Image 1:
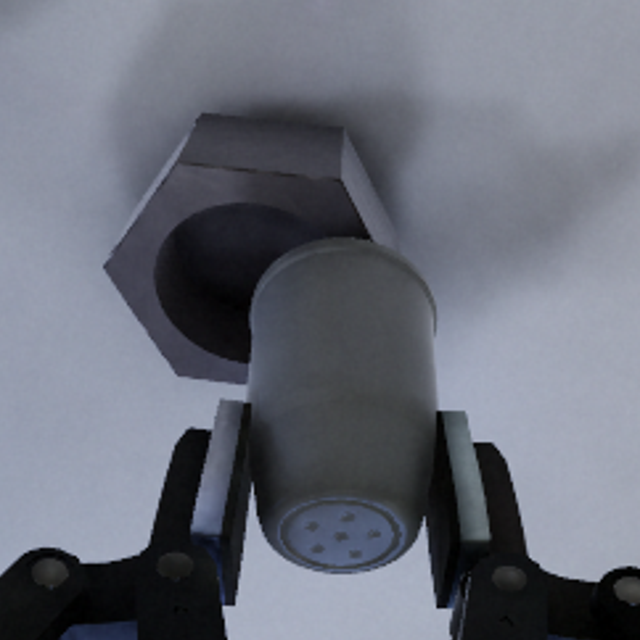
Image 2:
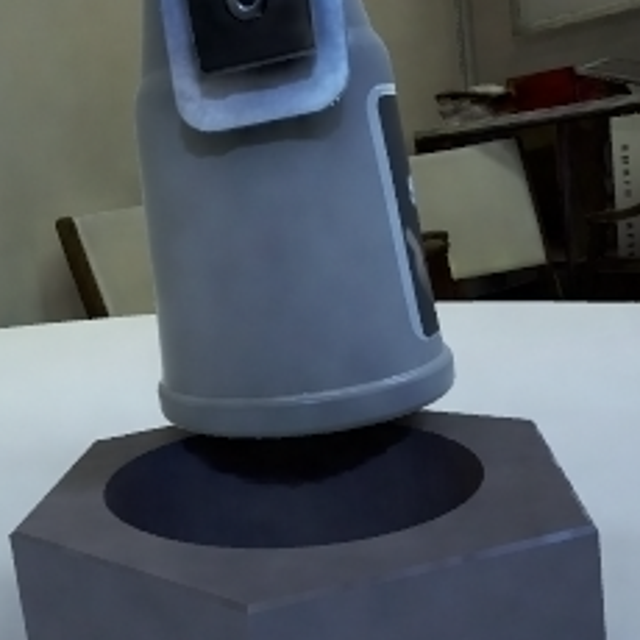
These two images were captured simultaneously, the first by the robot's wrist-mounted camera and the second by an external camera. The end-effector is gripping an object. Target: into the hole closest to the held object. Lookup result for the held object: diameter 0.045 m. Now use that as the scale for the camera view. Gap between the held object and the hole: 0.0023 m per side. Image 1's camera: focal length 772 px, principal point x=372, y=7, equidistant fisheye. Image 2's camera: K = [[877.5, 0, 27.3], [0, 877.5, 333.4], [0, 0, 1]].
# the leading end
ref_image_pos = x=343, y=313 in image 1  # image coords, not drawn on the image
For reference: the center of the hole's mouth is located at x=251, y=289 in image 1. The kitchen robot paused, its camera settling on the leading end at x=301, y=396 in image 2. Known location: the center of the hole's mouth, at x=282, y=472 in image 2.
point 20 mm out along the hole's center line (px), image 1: x=241, y=337
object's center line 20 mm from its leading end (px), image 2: x=283, y=274
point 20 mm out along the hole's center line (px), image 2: x=264, y=331
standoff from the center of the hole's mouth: 4.3 mm
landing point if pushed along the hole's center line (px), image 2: x=304, y=422
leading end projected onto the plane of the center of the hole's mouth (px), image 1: x=343, y=303
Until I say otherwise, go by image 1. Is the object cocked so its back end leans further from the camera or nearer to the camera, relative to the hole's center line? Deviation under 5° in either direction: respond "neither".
neither
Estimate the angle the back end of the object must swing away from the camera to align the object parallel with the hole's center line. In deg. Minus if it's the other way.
2
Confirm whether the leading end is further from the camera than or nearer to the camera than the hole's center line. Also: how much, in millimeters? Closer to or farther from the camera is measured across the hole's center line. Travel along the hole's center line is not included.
further, 0.8 mm
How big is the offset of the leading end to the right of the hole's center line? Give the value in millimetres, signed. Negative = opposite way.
23.3
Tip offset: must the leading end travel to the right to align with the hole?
no
